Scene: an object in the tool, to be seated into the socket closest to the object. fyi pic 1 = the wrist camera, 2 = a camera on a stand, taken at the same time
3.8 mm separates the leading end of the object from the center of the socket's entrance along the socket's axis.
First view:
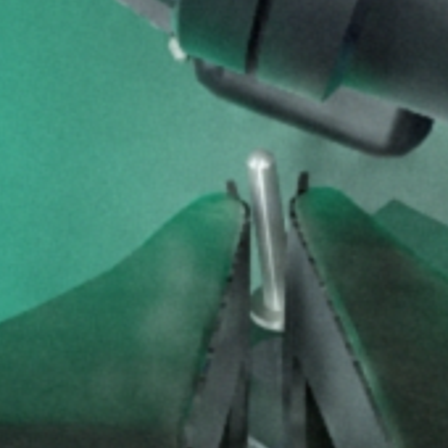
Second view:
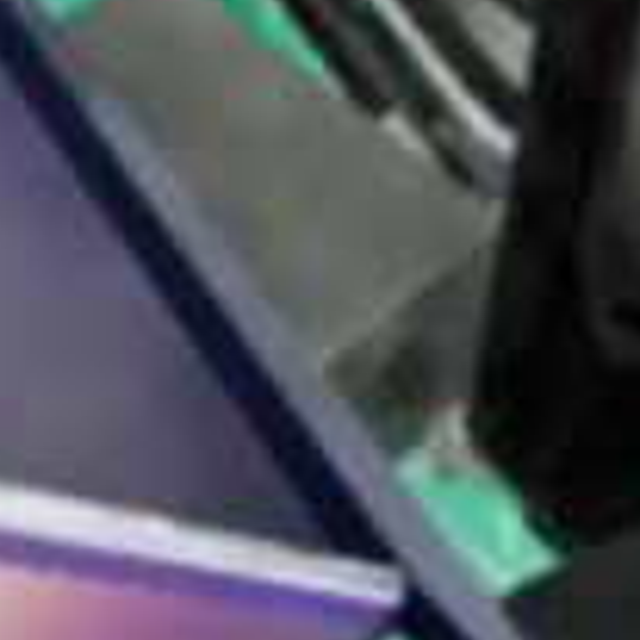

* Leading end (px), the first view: (282, 318)
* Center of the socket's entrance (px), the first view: (282, 360)
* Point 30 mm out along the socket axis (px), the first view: (266, 95)
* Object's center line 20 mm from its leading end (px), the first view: (259, 148)
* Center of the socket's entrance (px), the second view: (411, 372)
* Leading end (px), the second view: (439, 426)
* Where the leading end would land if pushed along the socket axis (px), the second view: (398, 393)
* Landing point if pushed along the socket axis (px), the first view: (284, 348)
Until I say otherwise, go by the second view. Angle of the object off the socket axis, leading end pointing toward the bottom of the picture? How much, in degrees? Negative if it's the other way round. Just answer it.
3
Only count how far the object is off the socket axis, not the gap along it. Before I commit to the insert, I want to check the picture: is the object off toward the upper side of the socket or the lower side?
It's off toward the lower side in the picture.
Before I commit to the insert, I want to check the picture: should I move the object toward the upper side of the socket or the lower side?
Move it toward the upper side in the picture.
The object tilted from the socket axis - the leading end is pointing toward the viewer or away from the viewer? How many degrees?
Toward, 3°
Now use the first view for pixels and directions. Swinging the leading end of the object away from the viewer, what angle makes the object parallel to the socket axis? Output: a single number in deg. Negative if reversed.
-1
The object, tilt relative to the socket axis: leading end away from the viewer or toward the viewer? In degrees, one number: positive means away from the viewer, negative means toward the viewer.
1
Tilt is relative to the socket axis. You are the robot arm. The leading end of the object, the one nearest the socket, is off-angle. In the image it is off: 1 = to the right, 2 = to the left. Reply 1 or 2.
1
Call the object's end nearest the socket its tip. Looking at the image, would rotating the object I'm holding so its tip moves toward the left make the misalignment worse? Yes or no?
No
